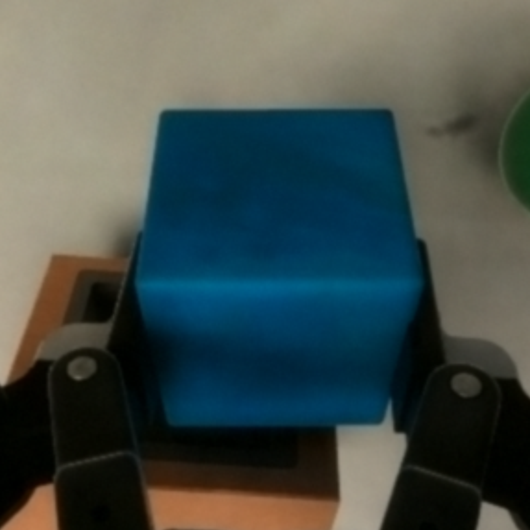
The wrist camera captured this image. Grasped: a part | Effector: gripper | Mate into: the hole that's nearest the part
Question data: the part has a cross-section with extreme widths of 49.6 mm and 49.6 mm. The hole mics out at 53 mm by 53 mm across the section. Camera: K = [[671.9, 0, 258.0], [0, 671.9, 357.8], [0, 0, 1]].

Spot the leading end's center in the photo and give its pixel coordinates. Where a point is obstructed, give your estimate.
(274, 341)
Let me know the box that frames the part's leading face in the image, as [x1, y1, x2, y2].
[167, 267, 383, 428]
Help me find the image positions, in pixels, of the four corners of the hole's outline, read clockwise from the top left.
(93, 281), (279, 295), (277, 450), (48, 435)
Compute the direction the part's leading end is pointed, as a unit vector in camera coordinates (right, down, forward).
[0.01, 0.57, 0.82]
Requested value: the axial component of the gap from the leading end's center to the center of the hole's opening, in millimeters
9 mm
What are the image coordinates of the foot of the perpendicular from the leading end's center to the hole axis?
(175, 334)
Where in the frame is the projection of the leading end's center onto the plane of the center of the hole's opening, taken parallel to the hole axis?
(270, 364)
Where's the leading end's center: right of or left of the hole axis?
Right
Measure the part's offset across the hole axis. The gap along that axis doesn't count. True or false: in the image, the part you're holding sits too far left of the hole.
False
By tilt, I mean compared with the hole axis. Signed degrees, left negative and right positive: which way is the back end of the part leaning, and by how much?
-5°
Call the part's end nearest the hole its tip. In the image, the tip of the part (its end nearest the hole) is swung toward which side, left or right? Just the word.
right
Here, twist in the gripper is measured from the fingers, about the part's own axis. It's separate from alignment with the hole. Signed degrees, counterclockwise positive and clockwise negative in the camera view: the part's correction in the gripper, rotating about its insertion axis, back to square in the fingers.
-3°
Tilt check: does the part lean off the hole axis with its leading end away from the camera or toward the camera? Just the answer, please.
Away
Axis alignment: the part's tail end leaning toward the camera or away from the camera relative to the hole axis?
Toward
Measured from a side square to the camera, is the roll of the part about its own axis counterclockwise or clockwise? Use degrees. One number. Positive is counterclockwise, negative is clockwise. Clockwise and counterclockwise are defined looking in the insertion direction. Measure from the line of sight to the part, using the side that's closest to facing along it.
2
